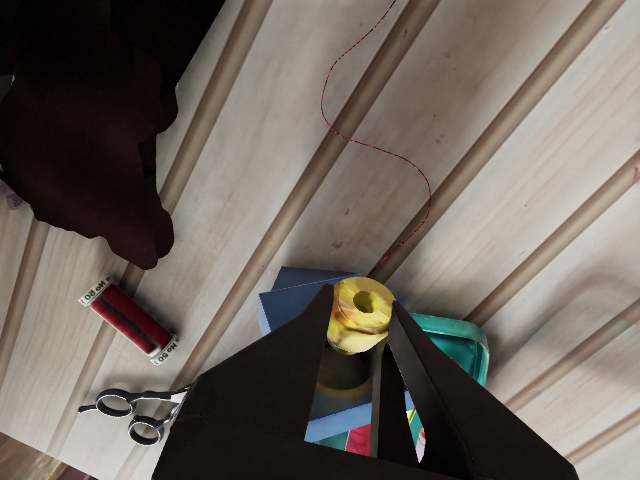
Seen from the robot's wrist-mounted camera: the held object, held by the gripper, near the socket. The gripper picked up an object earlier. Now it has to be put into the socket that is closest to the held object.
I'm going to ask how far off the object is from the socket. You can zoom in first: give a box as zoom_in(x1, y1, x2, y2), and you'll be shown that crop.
zoom_in(250, 220, 440, 410)
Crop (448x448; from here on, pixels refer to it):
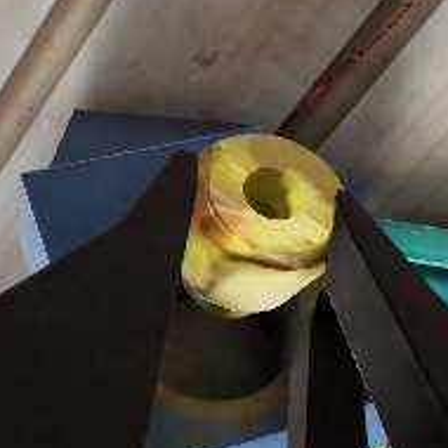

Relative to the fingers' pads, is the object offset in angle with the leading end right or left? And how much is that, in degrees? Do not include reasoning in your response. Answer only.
left, 5°

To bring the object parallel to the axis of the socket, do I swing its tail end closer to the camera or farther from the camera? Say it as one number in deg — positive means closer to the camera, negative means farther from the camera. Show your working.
Leading end at x=225, y=278
20 mm back along its center line: x=267, y=204
If it were straight, that would be at x=246, y=191
The difference has a component of 6.2 px closer to the camera
At about 5.51 px/mm, that's 6.2 / 5.51 = 1.1 mm
Its tail end leans asin(1.1 / 20) = 3° that way, so its leading end points farther from the camera
Answer: -3

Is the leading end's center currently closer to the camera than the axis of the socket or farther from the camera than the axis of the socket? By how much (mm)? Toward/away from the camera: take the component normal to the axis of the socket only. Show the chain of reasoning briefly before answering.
Leading end at x=225, y=278, socket at x=209, y=320
Gap along the axis ≈ 8.5 mm
Pushed straight in, it lands at x=216, y=310
Its miss has a component of 11.3 px farther from the camera
Scale that way ≈ 5.46 px/mm
Offset = 11.3 / 5.46 = 2.1 mm
Answer: farther, 2.1 mm

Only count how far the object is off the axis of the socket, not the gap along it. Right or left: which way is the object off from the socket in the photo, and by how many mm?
Right, 0.7 mm

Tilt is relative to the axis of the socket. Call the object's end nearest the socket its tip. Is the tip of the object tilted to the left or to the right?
The tip is tilted to the left.

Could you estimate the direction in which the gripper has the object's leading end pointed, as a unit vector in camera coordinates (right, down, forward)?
[-0.25, 0.67, 0.70]

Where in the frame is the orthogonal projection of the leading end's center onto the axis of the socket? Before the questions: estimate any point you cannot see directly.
x=217, y=287
